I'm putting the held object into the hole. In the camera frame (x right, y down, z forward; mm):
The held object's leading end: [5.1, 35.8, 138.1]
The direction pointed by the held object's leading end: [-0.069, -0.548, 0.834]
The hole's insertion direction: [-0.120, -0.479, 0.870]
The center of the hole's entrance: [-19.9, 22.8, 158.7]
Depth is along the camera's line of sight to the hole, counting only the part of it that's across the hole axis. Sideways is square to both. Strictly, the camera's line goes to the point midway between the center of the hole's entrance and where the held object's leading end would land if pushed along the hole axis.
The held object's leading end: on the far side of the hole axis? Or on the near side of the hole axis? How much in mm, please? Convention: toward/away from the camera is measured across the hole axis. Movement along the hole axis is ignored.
3 mm to the far side
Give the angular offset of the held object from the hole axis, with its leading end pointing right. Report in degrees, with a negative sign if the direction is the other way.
3.2
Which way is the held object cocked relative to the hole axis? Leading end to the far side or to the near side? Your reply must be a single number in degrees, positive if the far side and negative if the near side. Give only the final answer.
-4.3
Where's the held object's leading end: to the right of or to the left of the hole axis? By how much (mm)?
22 mm right
